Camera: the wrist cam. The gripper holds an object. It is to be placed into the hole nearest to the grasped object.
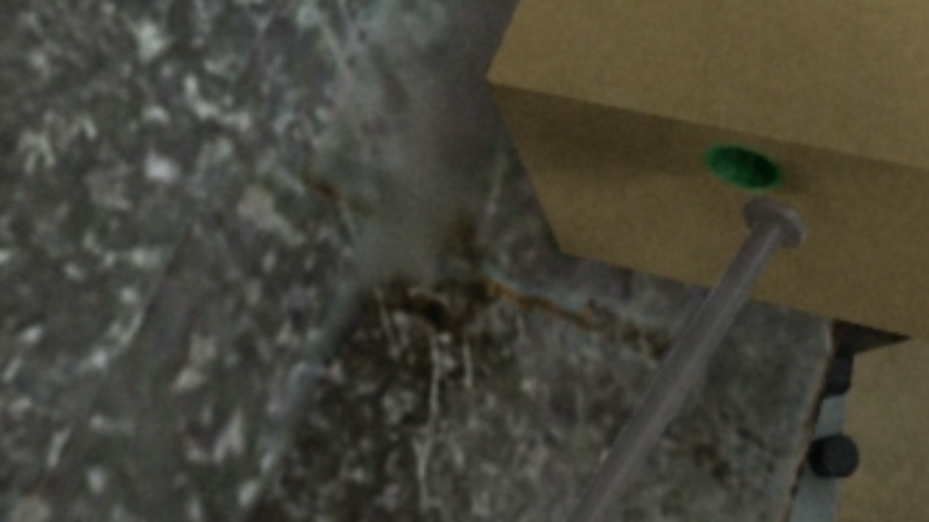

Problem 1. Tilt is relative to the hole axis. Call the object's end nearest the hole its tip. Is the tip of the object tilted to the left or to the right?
The tip is tilted to the right.
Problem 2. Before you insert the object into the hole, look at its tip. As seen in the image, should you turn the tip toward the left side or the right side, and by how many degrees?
The left side, 12 degrees
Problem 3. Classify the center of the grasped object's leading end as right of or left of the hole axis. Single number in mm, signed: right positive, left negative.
7
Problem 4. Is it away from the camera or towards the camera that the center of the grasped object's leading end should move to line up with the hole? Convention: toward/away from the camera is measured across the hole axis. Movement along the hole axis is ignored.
Away
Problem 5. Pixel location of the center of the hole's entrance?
(743, 167)
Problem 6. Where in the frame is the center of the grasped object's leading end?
(780, 213)
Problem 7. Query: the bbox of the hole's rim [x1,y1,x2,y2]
[709, 147, 777, 187]
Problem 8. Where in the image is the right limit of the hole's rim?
(778, 178)
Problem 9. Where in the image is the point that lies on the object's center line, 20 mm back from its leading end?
(710, 322)
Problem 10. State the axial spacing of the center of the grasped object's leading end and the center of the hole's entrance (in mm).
7
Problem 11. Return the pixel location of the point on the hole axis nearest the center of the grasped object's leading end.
(729, 207)
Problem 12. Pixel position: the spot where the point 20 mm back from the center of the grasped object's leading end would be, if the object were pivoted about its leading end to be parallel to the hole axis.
(737, 336)
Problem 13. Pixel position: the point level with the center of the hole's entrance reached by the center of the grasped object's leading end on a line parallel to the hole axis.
(794, 172)
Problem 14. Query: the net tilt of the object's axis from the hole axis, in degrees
12
